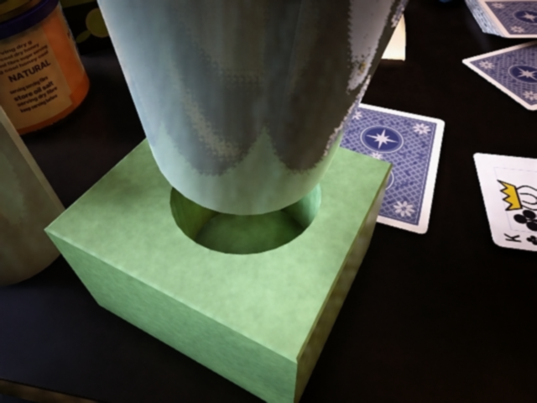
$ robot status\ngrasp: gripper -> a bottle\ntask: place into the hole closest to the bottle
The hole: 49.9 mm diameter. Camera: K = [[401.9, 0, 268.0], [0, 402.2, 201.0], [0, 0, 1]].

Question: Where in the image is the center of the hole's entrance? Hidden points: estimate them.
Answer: (245, 191)
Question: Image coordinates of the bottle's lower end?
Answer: (244, 128)
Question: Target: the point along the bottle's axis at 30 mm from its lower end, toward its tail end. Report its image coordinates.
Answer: (249, 44)
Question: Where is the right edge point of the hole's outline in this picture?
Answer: (319, 185)
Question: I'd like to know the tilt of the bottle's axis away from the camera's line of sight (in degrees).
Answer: 33 degrees
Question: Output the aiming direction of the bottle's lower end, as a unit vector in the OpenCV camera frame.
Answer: [-0.08, 0.39, 0.92]
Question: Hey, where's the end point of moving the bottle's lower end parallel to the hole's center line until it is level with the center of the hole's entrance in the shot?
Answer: (250, 205)
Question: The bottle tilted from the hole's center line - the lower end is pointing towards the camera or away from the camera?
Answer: Away
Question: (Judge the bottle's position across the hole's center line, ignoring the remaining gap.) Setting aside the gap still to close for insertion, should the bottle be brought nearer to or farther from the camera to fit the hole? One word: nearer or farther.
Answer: farther
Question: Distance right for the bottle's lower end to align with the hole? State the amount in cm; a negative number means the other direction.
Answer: -0.1
